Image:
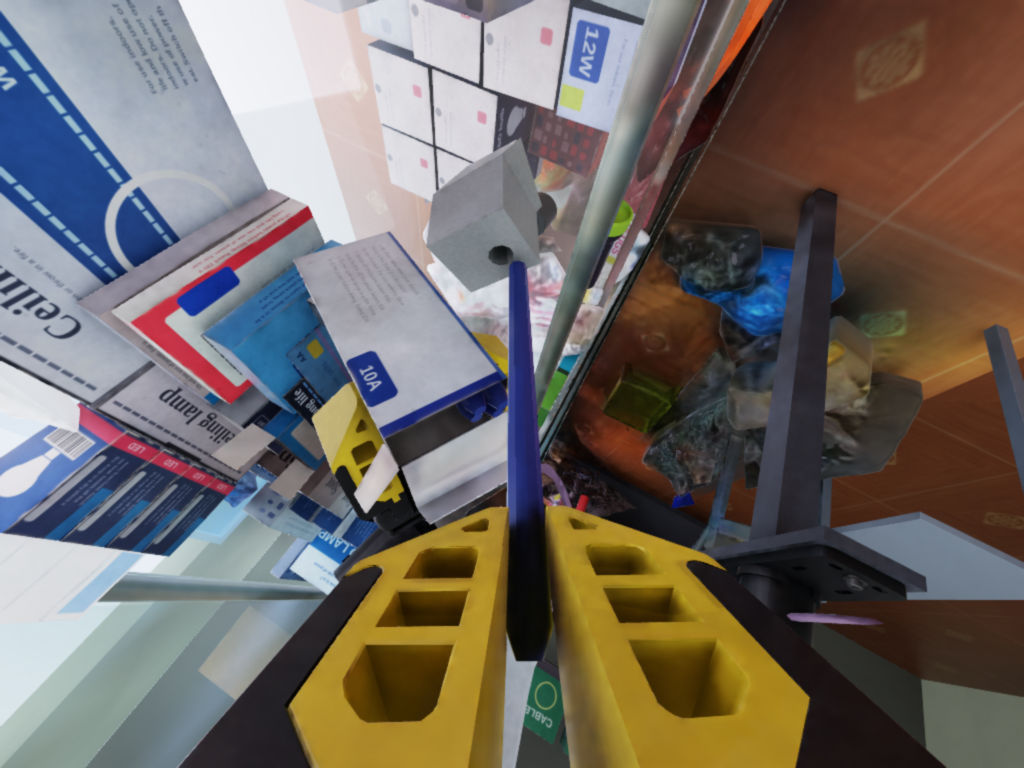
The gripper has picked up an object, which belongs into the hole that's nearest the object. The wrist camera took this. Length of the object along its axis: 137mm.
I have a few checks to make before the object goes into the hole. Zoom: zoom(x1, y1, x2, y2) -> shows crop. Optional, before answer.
zoom(450, 210, 570, 330)
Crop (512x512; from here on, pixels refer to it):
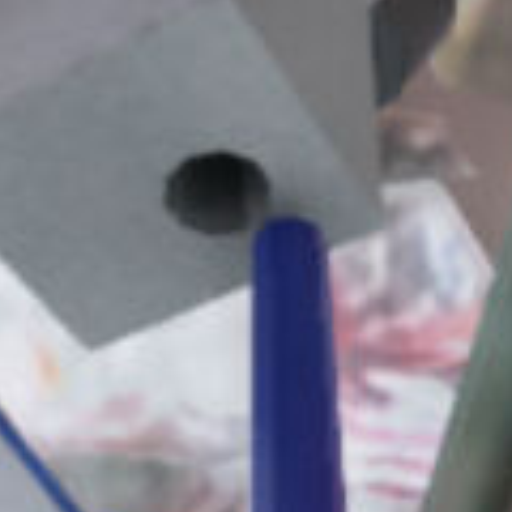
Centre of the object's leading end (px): (289, 249)
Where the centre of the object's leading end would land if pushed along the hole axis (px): (288, 218)
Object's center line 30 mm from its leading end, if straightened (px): (297, 485)
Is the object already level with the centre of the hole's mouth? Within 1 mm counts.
No
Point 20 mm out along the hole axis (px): (218, 344)
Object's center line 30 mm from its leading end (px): (295, 451)
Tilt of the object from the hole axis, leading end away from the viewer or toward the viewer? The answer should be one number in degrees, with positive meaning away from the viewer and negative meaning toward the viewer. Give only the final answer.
8.7
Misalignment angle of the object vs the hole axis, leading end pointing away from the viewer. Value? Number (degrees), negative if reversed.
8.7
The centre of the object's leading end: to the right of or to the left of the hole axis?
Right
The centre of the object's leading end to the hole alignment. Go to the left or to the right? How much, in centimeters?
Left, 0.72 cm
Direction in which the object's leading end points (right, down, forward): [-0.01, -0.80, 0.60]
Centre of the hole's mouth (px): (217, 195)
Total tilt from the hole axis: 8.7°
